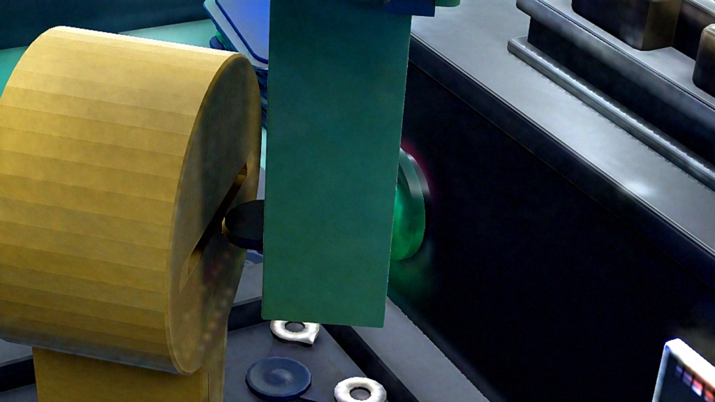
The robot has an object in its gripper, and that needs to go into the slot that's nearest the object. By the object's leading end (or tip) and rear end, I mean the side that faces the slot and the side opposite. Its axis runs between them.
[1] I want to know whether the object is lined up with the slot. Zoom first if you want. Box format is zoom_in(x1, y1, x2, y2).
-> zoom_in(100, 130, 320, 350)
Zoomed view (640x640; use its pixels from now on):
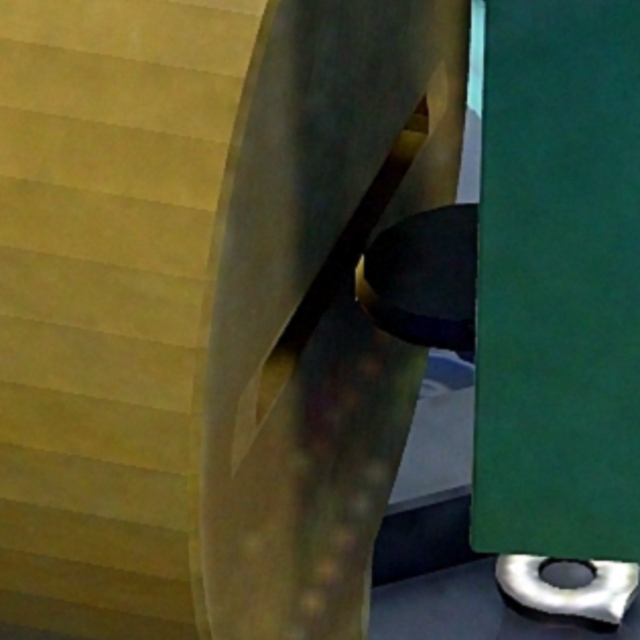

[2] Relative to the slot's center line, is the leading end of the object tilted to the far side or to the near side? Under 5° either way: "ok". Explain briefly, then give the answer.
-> Leading end at (355, 267)
10 mm back along its center line: (489, 276)
If it were straight, that would be at (486, 290)
The difference has a component of 0.9 px to the far side
At about 2.79 px/mm, that's 0.9 / 2.79 = 0.3 mm
Its rear end leans asin(0.3 / 10) = 2° that way, so its leading end points to the near side
=> ok

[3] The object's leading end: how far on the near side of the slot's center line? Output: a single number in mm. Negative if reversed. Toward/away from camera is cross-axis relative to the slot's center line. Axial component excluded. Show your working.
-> Leading end at (355, 267), slot at (348, 247)
Gap along the axis ≈ 1.3 mm
Pushed straight in, it lands at (338, 265)
Its miss has a component of 6.5 px to the near side
Scale that way ≈ 3.24 px/mm
Offset = 6.5 / 3.24 = 2.0 mm
=> 2.0

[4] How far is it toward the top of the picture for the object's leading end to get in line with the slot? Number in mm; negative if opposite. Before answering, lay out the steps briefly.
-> Leading end at (355, 267), slot at (348, 247)
Gap along the axis ≈ 1.3 mm
Pushed straight in, it lands at (338, 265)
Its miss has a component of 18.7 px toward the bottom of the picture
Scale that way ≈ 13.51 px/mm
Offset = 18.7 / 13.51 = 1.4 mm
=> 1.4

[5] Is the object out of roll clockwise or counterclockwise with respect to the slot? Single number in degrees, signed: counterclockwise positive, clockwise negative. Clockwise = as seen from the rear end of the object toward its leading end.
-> 1

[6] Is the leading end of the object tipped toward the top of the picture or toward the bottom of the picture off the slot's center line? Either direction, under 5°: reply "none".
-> down
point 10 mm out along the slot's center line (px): (478, 269)
